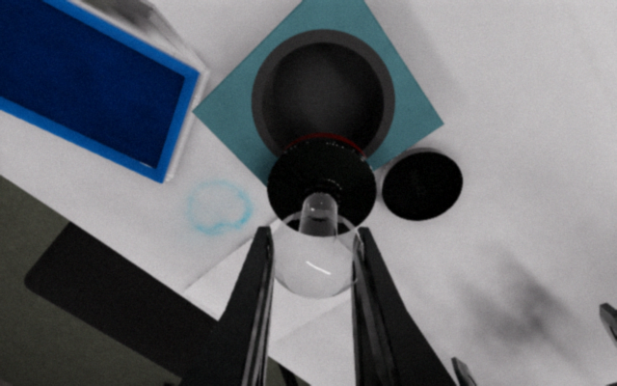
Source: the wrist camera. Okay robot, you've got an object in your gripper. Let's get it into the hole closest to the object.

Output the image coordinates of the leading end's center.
(322, 178)
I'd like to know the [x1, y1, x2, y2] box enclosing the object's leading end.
[275, 132, 370, 217]
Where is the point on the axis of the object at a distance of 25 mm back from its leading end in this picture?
(320, 203)
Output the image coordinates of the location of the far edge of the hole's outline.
(318, 165)
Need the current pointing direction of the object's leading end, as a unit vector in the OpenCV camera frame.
[0.08, -0.50, 0.86]
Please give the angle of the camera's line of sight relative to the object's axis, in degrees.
28
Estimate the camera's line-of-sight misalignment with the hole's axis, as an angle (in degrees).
15
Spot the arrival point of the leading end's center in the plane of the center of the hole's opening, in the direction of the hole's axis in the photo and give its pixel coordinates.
(322, 175)
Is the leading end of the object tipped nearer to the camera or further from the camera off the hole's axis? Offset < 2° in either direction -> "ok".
ok
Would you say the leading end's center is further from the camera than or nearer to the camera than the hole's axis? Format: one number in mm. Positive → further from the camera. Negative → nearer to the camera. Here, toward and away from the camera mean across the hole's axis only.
34.3
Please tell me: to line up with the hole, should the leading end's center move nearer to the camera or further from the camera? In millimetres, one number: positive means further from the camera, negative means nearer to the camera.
-34.3
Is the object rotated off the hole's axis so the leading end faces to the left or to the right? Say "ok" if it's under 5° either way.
ok
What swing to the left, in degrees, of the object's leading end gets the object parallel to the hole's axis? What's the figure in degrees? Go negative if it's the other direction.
1
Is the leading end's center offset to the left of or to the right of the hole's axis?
right
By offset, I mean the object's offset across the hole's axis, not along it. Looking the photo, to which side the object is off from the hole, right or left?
Right
